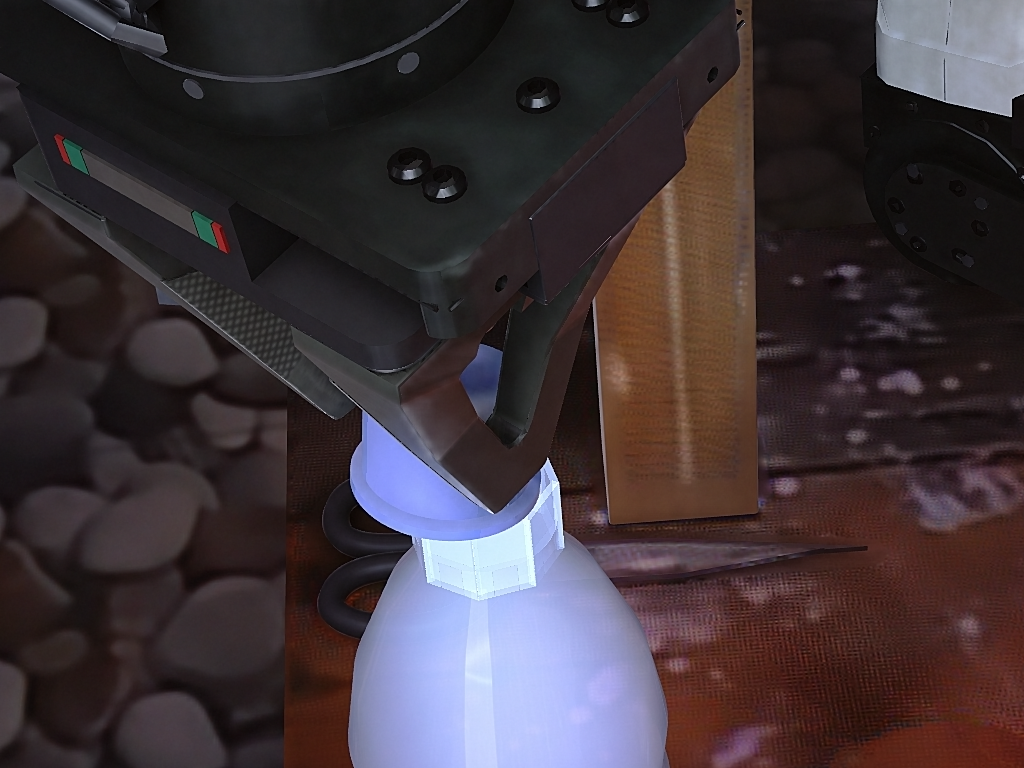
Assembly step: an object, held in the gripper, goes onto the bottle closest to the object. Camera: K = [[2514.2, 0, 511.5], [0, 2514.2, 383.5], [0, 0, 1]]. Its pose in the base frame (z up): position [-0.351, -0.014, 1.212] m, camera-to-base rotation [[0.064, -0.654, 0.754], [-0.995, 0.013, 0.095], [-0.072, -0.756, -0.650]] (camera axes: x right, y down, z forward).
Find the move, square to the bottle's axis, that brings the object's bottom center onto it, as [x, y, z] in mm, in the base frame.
[7.4, -5.2, 0.0]
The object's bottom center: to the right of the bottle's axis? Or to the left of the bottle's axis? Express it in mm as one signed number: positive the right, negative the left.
-6.3
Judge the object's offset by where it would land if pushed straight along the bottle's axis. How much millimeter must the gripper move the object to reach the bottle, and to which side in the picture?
6.3 mm to the right
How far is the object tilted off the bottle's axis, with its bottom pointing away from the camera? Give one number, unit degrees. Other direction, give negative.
-4
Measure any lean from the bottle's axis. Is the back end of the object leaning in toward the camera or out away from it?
away
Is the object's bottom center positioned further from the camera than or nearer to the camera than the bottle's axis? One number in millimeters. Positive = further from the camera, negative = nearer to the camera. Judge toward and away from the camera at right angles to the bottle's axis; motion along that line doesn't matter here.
-6.5
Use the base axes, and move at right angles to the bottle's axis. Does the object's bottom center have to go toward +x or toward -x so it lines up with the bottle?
+x
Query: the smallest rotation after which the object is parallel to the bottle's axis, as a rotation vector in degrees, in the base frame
[-8, -5, 0]
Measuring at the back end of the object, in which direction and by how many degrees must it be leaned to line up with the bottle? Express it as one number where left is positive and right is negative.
+9°
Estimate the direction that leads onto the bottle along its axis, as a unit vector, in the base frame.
[0.00, 0.00, -1.00]
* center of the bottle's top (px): (481, 480)
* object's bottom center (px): (445, 480)
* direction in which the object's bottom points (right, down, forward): [-0.07, 0.81, 0.59]
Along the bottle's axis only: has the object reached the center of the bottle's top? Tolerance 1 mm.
no
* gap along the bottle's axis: 7.1 mm
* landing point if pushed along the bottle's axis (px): (448, 509)
